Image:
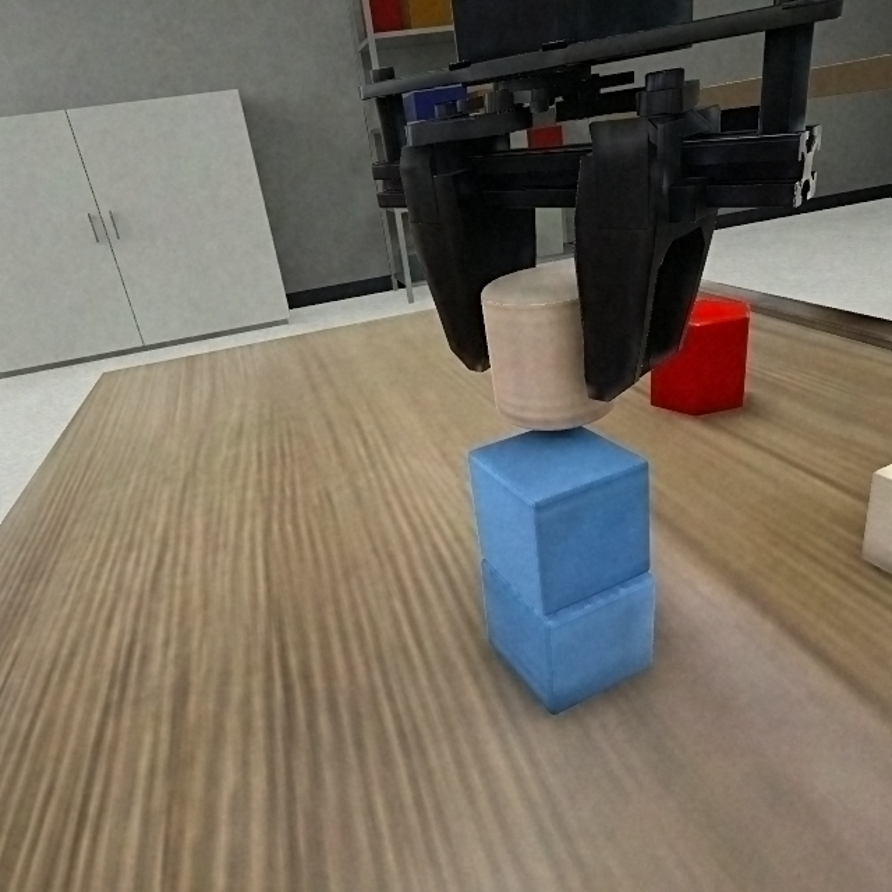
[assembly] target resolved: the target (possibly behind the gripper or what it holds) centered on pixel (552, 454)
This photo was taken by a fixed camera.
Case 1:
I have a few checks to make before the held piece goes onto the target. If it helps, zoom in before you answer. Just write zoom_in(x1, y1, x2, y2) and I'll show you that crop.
zoom_in(320, 220, 710, 610)
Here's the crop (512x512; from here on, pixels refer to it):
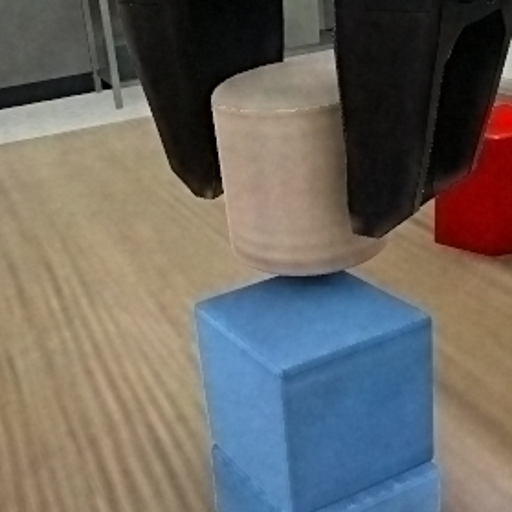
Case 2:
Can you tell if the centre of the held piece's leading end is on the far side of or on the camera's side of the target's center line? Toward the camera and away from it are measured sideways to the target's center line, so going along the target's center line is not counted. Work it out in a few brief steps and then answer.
Bottom at [310, 239], target at [305, 306]
Gap along the axis ≈ 3.9 mm
Pushed straight on, it lands at [311, 259]
Its miss has a component of 47.0 px away from the camera
Scale that way ≈ 2.4 px/mm
Offset = 47.0 / 2.4 = 19.6 mm
Answer: Far side
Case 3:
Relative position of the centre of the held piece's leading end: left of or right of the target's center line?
Right
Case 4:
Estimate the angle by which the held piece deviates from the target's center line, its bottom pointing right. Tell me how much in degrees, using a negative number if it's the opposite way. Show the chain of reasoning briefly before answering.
Bottom at [310, 239]
20 mm back along its center line: [301, 135]
If it were straight, that would be at [303, 132]
The difference has a component of 2.7 px left
At about 5.91 px/mm, that's 2.7 / 5.91 = 0.5 mm
Its top leans asin(0.5 / 20) = 1° that way, so its bottom points right
Answer: 1
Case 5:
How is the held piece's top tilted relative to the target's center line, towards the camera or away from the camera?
Towards
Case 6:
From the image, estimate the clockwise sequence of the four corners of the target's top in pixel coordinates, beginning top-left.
[188, 301], [325, 257], [436, 312], [280, 370]
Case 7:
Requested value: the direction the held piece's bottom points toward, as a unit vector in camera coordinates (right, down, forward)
[0.16, 0.86, 0.48]
